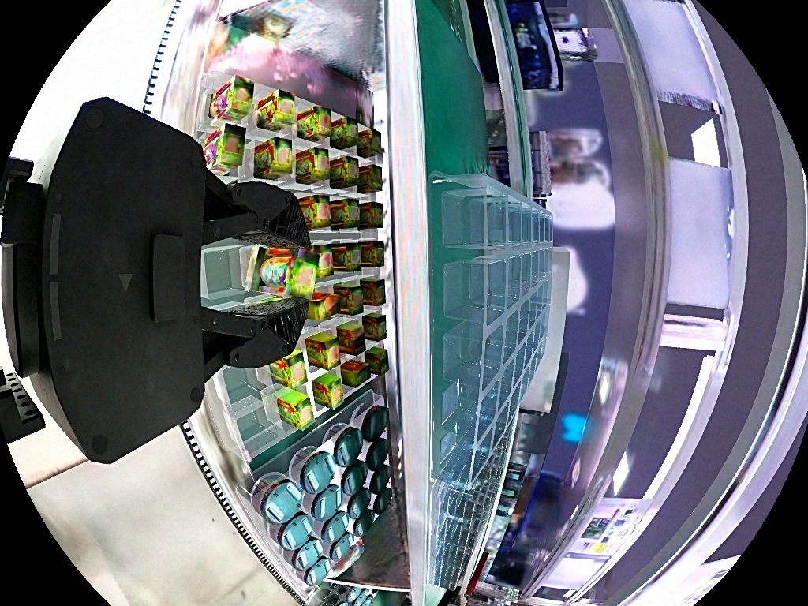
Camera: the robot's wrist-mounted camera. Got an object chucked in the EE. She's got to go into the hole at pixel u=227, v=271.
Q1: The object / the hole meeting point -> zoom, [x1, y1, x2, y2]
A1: [170, 190, 350, 370]
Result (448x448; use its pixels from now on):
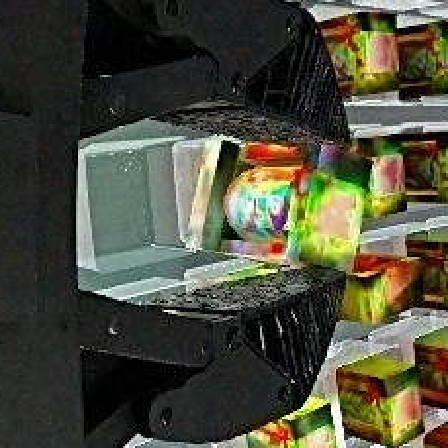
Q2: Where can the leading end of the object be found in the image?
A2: (231, 205)
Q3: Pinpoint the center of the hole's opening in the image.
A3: (143, 202)
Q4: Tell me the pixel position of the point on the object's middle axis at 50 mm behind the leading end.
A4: (332, 208)
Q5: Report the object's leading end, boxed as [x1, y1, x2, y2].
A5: [184, 153, 276, 254]
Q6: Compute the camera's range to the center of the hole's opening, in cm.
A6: 24.5 cm
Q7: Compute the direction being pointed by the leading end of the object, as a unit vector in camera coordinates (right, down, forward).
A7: [-0.88, -0.08, 0.48]
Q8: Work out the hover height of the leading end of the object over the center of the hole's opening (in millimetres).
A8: 20.7 mm
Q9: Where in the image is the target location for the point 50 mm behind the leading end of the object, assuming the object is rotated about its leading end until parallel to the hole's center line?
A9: (332, 207)
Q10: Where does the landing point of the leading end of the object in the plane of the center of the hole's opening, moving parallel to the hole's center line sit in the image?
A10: (199, 205)
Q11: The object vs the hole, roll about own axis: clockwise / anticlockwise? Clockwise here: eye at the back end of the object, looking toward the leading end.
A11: clockwise
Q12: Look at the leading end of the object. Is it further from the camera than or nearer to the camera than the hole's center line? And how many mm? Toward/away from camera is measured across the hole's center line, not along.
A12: further, 22.1 mm
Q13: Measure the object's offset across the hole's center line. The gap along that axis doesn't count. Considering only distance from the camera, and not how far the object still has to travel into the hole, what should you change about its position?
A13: Move it closer to the camera
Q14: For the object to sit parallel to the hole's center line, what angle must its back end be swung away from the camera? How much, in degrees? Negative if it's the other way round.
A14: 0
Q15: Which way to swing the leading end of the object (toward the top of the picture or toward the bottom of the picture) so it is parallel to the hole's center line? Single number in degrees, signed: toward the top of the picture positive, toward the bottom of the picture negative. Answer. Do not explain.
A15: 0
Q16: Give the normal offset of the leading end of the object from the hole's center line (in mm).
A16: 22.1 mm
